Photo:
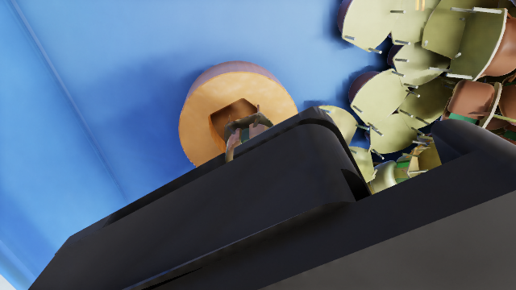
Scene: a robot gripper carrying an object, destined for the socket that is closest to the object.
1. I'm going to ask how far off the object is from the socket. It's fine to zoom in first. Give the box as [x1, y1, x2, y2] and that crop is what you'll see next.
[160, 40, 300, 180]
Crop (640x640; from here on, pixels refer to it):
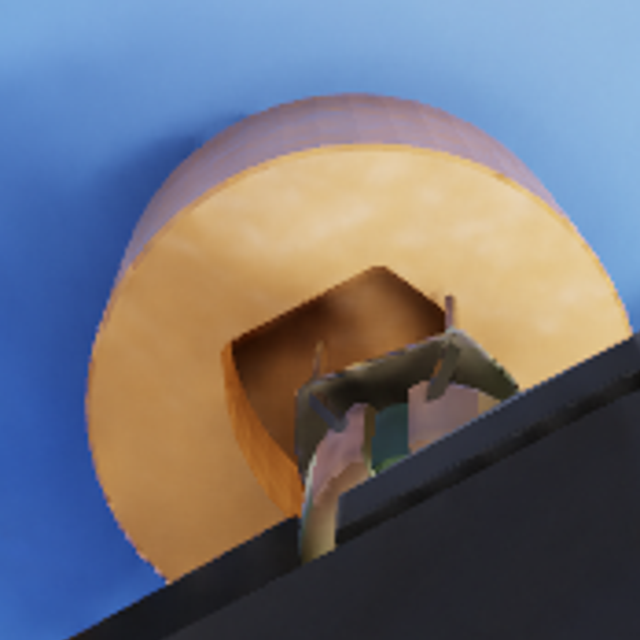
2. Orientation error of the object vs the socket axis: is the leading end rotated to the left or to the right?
Right
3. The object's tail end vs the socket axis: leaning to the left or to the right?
Left
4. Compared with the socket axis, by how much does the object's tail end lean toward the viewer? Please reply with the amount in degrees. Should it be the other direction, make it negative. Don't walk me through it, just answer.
-2
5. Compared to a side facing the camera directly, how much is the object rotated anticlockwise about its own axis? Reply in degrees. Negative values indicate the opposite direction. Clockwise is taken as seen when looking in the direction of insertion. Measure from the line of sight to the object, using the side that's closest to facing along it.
20
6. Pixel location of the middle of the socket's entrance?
(370, 425)
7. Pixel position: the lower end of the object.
(430, 426)
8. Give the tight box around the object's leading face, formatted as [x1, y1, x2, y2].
[314, 292, 536, 545]
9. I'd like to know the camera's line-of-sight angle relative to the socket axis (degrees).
25 deg
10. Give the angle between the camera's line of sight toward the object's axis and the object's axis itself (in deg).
27 deg
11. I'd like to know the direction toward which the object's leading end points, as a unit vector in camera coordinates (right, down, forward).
[-0.02, -0.50, 0.87]
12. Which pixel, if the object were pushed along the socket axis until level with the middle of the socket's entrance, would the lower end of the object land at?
(428, 421)
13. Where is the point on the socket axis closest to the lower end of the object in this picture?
(371, 430)
